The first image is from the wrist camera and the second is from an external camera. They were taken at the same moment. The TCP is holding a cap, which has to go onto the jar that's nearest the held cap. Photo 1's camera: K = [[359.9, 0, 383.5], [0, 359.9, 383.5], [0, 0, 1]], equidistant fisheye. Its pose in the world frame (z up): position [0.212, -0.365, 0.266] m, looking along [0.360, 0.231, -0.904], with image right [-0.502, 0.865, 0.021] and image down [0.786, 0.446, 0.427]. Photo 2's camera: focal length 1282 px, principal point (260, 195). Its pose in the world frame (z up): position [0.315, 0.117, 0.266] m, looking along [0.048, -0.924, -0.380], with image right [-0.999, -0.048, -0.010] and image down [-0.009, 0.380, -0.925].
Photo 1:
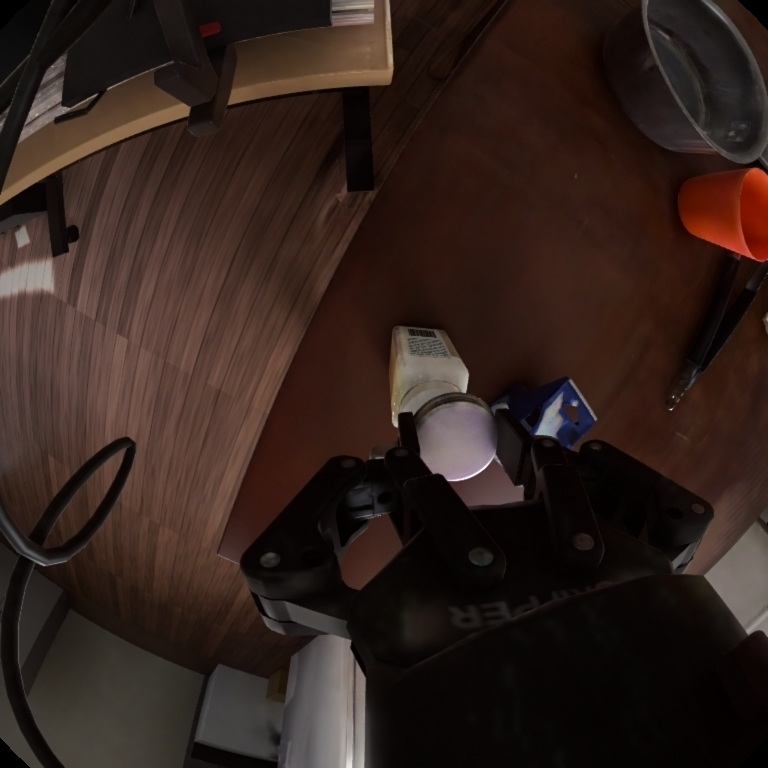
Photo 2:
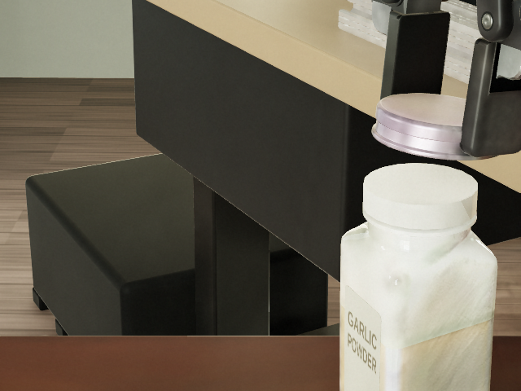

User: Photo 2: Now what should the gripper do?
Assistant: Swing the cap's rear end 4° left and 4° towards the camera, pivoting on its leading end. Shift the cap 5.2 mm left and 3.1 mm away from the camera. Then slide it straight on.
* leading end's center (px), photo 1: (452, 433)
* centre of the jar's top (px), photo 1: (436, 420)
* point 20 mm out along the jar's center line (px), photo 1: (442, 442)
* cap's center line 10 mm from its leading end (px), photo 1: (456, 443)
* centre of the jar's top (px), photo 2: (420, 183)
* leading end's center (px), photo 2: (437, 140)
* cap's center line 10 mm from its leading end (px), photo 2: (441, 111)
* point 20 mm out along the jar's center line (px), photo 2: (422, 127)
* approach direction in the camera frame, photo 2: [0.01, 0.92, 0.38]
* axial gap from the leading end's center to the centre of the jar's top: 16.6 mm
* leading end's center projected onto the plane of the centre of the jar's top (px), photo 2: (435, 187)
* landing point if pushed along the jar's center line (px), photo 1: (446, 416)
